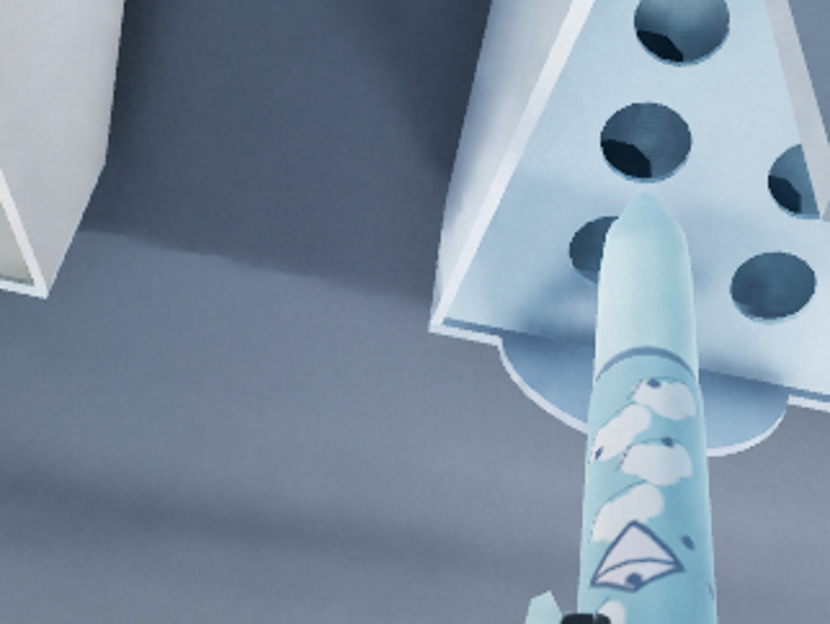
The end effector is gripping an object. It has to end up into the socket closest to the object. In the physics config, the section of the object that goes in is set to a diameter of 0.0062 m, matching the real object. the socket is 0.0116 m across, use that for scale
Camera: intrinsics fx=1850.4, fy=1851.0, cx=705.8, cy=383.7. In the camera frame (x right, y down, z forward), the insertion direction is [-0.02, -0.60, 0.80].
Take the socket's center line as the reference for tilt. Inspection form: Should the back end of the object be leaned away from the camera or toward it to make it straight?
The back end should be leaned 9° away from the camera.

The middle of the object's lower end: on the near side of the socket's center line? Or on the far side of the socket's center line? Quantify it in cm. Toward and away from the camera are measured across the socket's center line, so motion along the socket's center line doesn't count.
0.2 cm to the far side

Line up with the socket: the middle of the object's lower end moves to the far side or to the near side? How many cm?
0.2 cm to the near side

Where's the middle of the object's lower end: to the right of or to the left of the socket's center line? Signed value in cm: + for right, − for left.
0.0

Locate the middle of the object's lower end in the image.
(645, 199)

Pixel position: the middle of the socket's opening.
(646, 142)

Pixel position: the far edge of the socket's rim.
(645, 183)

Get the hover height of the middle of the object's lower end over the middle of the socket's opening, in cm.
1.1

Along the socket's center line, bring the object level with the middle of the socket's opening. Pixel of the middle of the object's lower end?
(645, 154)
